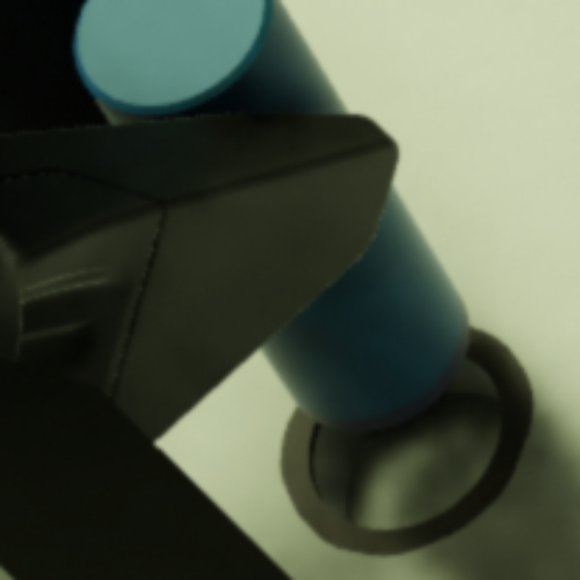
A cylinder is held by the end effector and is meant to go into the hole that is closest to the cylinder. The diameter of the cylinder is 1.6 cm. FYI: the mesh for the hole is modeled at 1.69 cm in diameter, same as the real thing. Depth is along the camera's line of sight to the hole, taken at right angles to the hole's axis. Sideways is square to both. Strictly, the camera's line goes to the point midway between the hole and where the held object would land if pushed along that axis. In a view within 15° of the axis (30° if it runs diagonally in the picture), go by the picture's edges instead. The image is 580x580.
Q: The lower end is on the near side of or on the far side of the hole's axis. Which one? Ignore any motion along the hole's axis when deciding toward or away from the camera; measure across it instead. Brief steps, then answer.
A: Lower end at [378, 349], hole at [404, 437]
Gap along the axis ≈ 7.1 mm
Pushed straight in, it lands at [411, 391]
Its miss has a component of 32.0 px to the far side
Scale that way ≈ 9.69 px/mm
Offset = 32.0 / 9.69 = 3.3 mm
Answer: far side

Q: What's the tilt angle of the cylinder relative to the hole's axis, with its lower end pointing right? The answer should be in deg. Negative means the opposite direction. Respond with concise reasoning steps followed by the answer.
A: Lower end at [378, 349]
30 mm back along its center line: [254, 154]
If it were straight, that would be at [231, 163]
The difference has a component of 23.6 px right
At about 12.81 px/mm, that's 23.6 / 12.81 = 1.8 mm
Its back end leans asin(1.8 / 30) = 3° that way, so its lower end points left
Answer: -3
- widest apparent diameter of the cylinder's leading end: 197 px
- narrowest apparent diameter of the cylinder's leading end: 157 px
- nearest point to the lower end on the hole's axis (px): [371, 395]
